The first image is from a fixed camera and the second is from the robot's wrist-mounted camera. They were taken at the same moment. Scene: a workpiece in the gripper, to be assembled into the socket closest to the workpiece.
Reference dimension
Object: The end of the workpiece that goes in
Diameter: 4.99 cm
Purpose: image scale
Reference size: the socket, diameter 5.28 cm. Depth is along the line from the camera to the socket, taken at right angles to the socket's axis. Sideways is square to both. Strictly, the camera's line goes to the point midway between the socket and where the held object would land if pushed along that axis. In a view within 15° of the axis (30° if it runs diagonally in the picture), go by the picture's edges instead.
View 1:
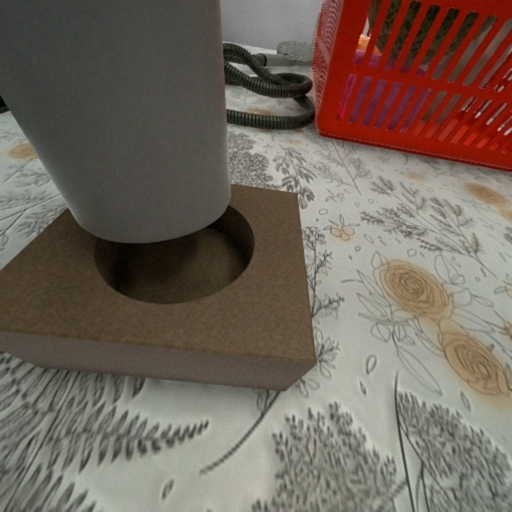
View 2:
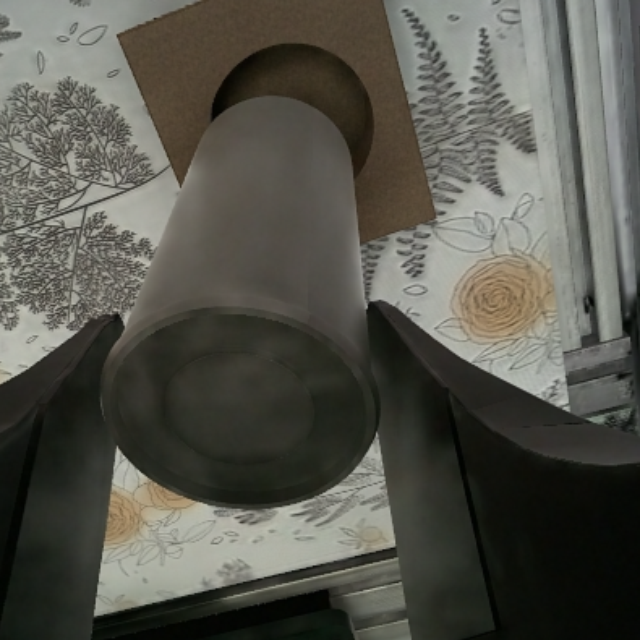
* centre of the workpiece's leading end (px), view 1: [161, 202]
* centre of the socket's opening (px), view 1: [180, 237]
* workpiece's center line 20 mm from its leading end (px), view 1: [143, 140]
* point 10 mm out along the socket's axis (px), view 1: [176, 214]
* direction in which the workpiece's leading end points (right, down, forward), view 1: [-0.02, 0.75, 0.66]
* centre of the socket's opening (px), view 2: [291, 132]
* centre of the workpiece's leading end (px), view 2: [272, 173]
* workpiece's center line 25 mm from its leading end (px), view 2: [268, 208]
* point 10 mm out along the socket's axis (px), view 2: [292, 138]
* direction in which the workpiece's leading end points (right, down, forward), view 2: [0.08, -0.58, 0.81]
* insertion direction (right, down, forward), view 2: [-0.01, -0.46, 0.89]
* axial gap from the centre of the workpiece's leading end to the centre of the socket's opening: 7 mm
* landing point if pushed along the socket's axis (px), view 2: [272, 167]
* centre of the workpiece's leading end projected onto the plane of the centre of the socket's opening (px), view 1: [164, 217]
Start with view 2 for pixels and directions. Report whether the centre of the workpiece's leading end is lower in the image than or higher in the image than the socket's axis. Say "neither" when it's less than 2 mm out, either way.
lower
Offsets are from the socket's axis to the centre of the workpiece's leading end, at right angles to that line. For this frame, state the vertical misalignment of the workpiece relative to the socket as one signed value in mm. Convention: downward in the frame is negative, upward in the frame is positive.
-11 mm
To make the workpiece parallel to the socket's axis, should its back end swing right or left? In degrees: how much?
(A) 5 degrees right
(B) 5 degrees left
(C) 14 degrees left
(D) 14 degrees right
A
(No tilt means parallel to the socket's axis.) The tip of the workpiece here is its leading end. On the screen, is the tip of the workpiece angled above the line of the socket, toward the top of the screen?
Yes
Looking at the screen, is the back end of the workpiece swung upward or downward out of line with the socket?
downward
